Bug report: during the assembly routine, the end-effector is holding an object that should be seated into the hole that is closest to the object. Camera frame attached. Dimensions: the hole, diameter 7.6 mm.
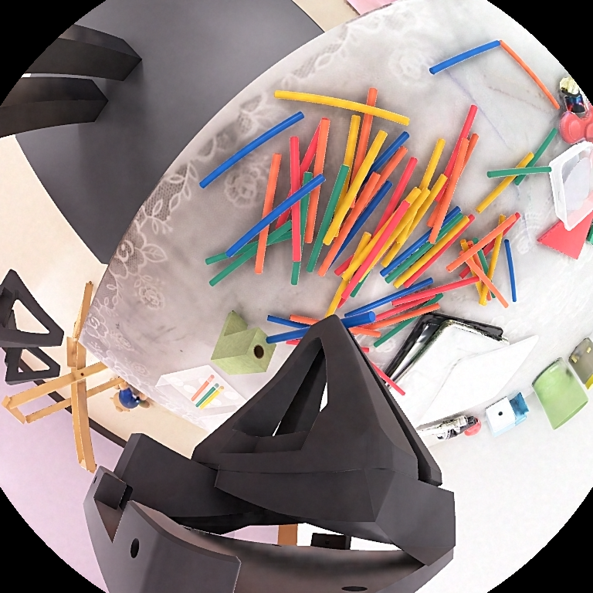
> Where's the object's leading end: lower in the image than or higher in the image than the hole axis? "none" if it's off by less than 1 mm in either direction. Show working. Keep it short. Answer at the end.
Leading end at (268, 340), hole at (258, 351)
Gap along the axis ≈ 0.5 mm
Pushed straight in, it lands at (268, 340)
Its miss has a component of 9.3 px up in the image
Scale that way ≈ 1.64 px/mm
Offset = 9.3 / 1.64 = 5.7 mm
Answer: higher

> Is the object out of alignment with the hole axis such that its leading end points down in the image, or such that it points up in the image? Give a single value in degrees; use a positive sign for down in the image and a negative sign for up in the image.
-1

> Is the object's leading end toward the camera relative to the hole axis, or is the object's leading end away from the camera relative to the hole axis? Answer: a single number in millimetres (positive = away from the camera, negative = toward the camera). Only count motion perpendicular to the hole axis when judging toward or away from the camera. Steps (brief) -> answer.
Leading end at (268, 340), hole at (258, 351)
Gap along the axis ≈ 0.5 mm
Pushed straight in, it lands at (268, 340)
Its miss has a component of 11.5 px away from the camera
Scale that way ≈ 1.16 px/mm
Offset = 11.5 / 1.16 = 9.9 mm
Answer: +9.9

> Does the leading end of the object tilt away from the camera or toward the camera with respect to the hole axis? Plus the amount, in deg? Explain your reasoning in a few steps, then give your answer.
Leading end at (268, 340)
50 mm back along its center line: (328, 327)
If it were straight, that would be at (339, 323)
The difference has a component of 9.8 px toward the camera
At about 0.96 px/mm, that's 9.8 / 0.96 = 10.2 mm
Its rear end leans asin(10.2 / 50) = 12° that way, so its leading end points away from the camera
Answer: away, 12°
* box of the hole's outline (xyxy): [254, 345, 263, 357]
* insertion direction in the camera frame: [-0.78, 0.27, 0.57]
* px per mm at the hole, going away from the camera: 1.2
